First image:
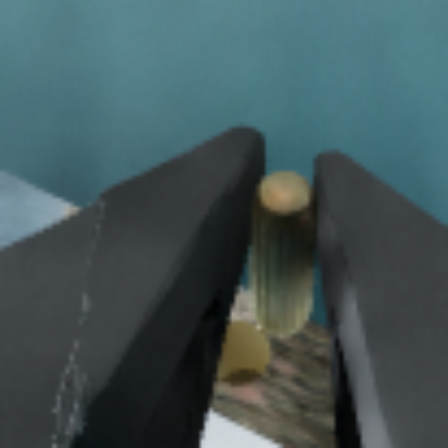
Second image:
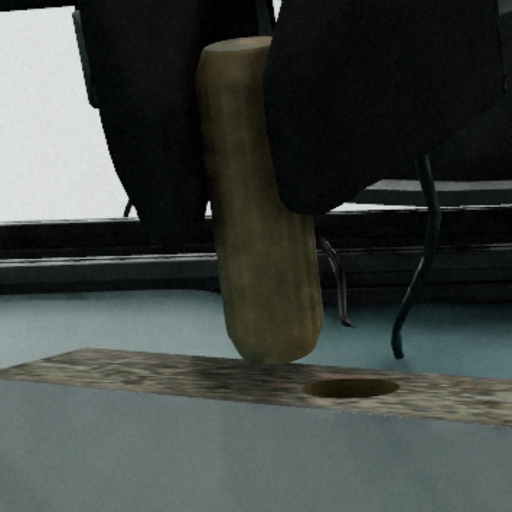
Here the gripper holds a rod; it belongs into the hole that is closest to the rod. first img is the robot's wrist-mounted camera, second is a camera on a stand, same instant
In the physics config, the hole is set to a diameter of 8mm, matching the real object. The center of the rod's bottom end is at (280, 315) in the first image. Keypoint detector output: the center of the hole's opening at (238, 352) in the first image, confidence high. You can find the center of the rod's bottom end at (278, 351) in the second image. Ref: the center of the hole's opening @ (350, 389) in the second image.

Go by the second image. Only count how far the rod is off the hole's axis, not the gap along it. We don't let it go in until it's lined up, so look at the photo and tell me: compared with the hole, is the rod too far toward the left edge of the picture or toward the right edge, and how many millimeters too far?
Toward the left edge, 5.8 mm
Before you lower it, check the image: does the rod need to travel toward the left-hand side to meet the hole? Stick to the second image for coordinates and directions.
No
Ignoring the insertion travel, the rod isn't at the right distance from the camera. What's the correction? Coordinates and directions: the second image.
Move it farther from the camera.
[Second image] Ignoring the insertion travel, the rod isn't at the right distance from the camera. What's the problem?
It's too close to the camera.
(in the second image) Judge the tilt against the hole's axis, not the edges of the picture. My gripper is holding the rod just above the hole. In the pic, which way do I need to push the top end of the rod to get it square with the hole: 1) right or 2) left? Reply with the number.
1
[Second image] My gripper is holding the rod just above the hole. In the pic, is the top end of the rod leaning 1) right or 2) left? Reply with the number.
2
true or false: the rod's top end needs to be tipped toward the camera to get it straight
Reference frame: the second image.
false
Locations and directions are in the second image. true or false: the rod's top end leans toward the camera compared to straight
true
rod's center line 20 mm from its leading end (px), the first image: (284, 216)
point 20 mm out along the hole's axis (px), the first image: (227, 289)
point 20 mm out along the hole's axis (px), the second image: (345, 143)
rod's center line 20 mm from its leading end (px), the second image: (249, 104)
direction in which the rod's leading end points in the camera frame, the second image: [0.10, 0.97, 0.21]
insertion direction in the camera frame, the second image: [0.02, 1.00, 0.02]
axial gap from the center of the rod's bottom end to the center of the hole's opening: 3.8 mm
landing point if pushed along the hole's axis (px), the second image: (279, 398)
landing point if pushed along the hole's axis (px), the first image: (281, 326)
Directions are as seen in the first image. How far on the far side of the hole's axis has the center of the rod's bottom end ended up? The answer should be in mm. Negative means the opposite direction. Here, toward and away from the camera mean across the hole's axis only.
2.5
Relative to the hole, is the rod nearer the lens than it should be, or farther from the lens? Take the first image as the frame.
Farther
